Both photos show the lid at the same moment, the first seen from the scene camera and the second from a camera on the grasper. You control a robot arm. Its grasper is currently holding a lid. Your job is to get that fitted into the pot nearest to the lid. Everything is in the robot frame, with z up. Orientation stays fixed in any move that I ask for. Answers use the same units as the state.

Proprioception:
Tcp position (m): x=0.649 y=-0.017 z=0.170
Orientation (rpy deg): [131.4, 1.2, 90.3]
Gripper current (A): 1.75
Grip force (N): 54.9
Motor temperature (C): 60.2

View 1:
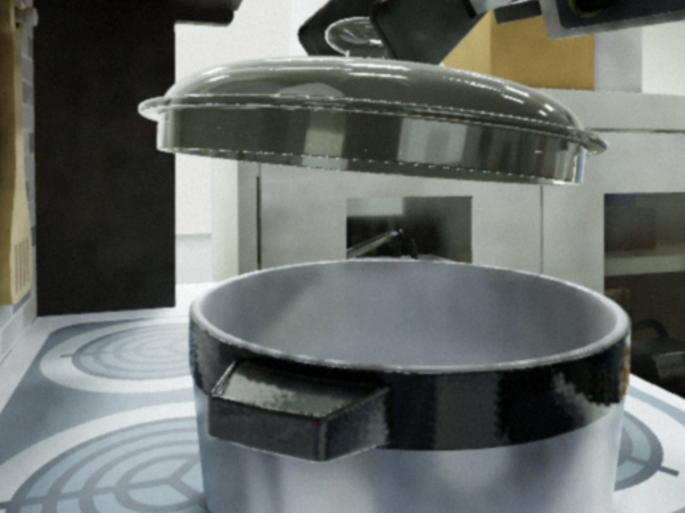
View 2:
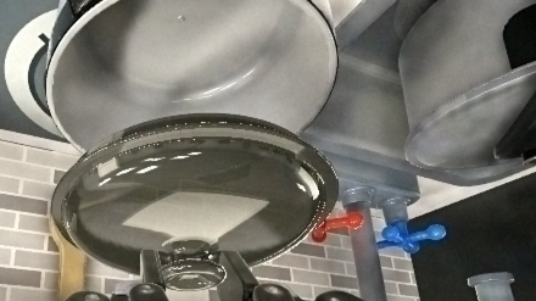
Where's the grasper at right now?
x=0.649 y=-0.017 z=0.170
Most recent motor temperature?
60.2 C
